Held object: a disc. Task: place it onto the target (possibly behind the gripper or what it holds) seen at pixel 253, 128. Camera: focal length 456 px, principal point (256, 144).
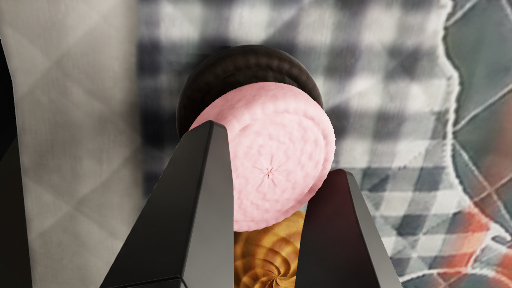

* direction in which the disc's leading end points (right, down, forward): [-0.42, -0.53, 0.73]
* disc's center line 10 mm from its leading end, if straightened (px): (257, 170)
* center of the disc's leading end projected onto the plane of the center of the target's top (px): (245, 130)
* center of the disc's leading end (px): (251, 150)
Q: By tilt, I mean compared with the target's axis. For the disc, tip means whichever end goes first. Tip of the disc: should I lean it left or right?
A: Right.
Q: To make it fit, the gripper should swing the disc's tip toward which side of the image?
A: Right
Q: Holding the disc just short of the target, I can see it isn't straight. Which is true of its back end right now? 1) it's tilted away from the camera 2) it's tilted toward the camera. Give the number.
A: 1
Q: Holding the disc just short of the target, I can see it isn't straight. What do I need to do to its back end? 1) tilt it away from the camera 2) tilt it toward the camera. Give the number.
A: 2
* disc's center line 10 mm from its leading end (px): (268, 172)
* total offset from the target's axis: 0.22 cm
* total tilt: 18 deg
